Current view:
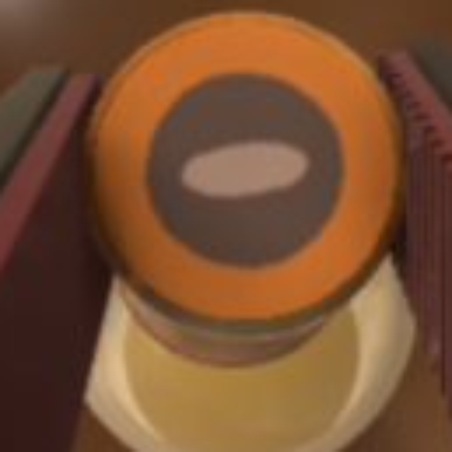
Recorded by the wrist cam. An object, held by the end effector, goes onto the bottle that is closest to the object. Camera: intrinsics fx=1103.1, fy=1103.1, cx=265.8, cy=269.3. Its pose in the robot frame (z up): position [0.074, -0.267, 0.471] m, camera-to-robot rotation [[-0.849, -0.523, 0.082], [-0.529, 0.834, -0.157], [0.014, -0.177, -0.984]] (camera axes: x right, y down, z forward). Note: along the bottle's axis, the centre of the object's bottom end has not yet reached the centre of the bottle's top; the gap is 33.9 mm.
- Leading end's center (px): (247,191)
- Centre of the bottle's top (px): (232,239)
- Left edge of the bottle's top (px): (112,238)
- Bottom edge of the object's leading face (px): (247,341)
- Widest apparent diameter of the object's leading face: 299 px
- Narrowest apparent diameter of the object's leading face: 293 px
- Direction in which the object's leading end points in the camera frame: [0.00, 0.09, 1.00]
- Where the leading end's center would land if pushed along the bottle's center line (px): (248,251)
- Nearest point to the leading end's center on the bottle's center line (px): (227,175)

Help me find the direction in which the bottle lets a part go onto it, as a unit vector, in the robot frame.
[0.00, 0.00, -1.00]

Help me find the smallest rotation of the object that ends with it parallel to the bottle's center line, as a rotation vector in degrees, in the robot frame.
[5, 2, 0]

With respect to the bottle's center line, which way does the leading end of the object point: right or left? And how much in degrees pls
Right, 1°

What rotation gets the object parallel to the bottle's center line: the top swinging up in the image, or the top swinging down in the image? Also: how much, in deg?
Up, 5°

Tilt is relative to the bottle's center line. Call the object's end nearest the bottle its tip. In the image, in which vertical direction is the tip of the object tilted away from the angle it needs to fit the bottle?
Up

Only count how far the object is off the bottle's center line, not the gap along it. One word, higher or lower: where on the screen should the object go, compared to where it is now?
higher

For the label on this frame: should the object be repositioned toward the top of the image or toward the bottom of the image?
Top
